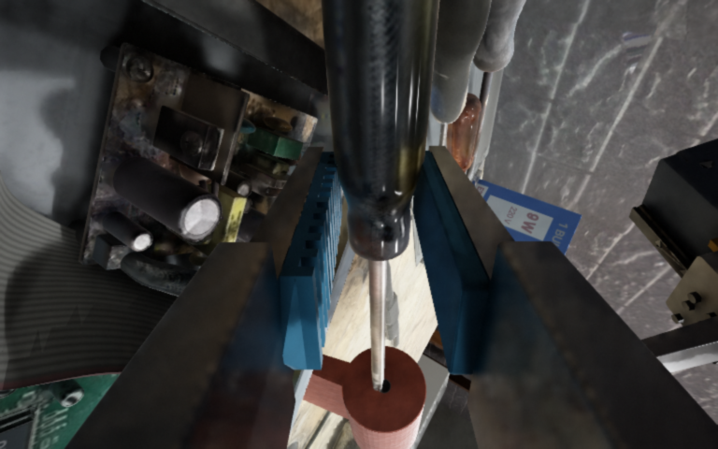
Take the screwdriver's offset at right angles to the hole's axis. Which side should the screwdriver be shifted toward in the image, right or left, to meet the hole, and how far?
Right, 2.8 mm

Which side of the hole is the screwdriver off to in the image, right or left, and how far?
Left, 2.8 mm

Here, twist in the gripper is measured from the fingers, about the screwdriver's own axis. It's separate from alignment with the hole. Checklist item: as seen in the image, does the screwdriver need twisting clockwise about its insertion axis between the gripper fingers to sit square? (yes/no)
No

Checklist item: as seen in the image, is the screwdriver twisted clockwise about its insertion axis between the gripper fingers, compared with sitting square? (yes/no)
Yes

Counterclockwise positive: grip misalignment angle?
-13.7°

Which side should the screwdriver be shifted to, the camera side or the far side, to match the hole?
The far side, 4.9 mm.

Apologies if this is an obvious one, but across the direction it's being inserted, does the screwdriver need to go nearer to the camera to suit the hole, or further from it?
further

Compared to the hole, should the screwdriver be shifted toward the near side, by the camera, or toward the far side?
Toward the far side, 4.9 mm.

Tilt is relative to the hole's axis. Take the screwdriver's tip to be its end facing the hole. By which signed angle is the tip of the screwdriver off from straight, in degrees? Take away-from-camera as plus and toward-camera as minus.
-3.0°
